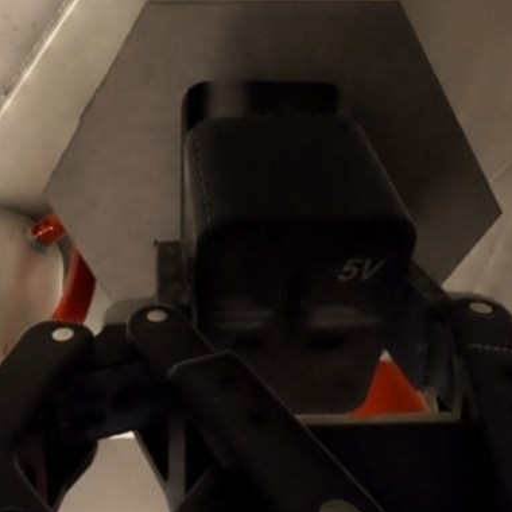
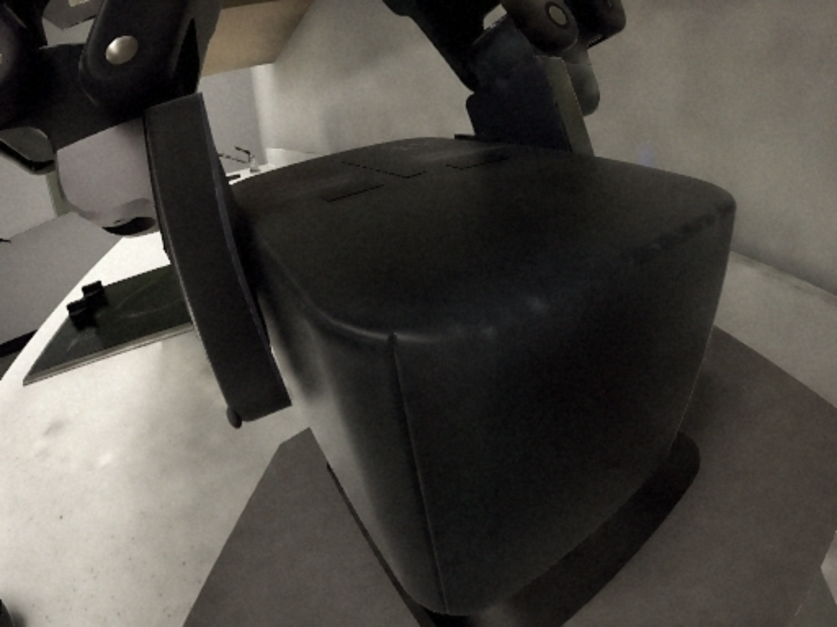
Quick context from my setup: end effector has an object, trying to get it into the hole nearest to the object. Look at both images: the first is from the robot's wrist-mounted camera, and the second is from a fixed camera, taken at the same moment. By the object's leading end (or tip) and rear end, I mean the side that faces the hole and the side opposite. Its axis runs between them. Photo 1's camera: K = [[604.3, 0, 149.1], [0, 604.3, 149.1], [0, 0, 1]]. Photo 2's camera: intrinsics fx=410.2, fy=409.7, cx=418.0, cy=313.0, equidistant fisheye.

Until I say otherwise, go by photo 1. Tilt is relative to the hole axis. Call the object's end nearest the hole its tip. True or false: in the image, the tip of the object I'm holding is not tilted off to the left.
False
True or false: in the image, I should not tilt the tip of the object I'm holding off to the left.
True
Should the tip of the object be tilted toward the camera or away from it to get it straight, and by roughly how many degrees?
Away from the camera, 21°
